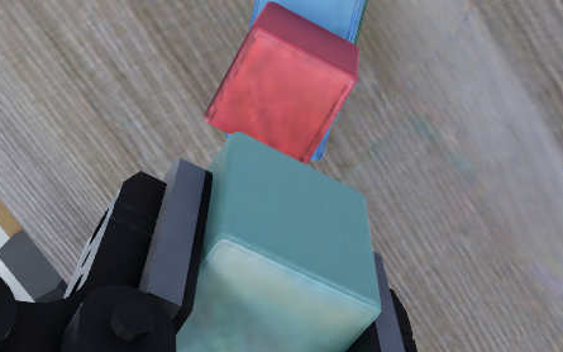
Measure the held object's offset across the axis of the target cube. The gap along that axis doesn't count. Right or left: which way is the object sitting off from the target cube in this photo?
right
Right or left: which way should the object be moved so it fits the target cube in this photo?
left
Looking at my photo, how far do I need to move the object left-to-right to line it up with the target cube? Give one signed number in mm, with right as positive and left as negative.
-4.1 mm
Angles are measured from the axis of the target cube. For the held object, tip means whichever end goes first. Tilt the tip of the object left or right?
Right
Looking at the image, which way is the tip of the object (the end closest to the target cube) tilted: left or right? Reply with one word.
left
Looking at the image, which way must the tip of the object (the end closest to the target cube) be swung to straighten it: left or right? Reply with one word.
right
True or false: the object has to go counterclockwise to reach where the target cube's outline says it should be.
True.
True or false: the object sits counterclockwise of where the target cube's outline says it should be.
False.
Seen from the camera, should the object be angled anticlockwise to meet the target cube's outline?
Yes
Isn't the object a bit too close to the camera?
No
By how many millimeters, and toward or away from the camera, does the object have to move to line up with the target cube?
7.6 mm toward the camera.
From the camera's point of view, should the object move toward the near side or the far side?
Toward the near side.
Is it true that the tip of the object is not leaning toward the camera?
No
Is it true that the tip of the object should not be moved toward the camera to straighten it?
Yes
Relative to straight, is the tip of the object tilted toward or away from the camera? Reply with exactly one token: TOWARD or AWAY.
TOWARD
